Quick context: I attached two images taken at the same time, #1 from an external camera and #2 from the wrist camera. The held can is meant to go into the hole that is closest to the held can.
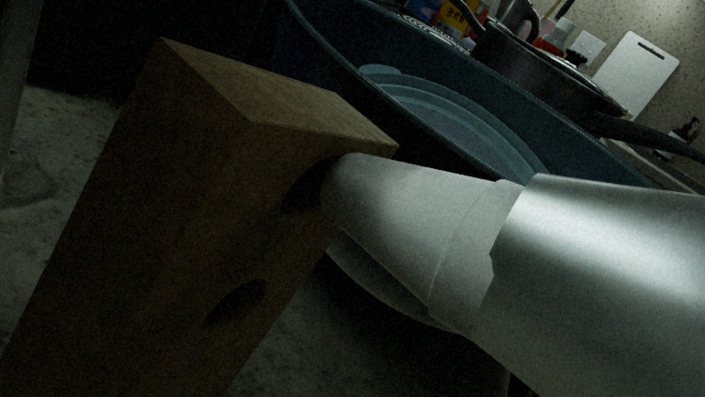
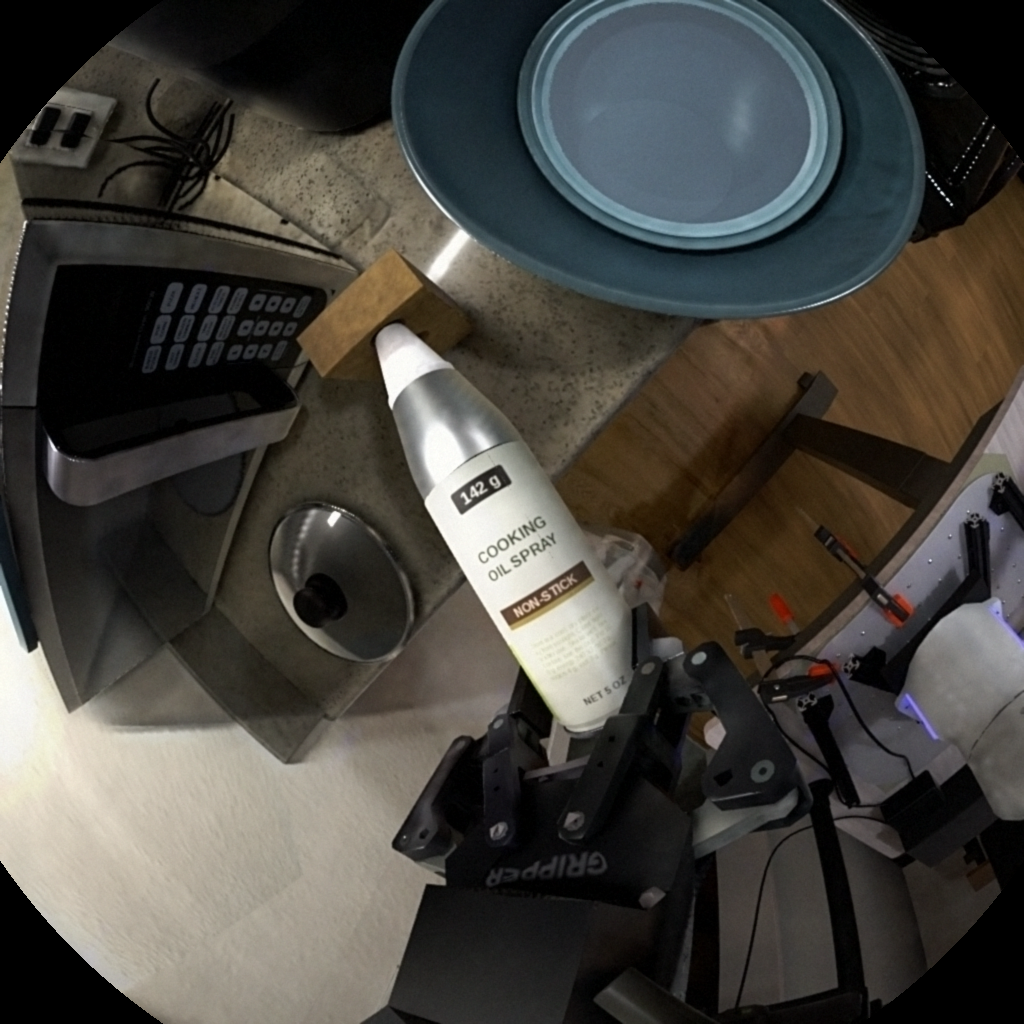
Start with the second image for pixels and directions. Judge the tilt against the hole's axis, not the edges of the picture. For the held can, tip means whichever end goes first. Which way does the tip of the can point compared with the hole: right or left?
Right

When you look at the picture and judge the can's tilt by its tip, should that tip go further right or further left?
The tip should go further left.

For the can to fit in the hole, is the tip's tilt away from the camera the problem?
Yes

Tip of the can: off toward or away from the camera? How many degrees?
Away, 16°

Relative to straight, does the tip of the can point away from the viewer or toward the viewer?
away

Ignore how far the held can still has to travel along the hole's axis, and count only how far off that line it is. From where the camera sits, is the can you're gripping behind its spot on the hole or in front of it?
In front

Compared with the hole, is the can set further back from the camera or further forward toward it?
Further forward
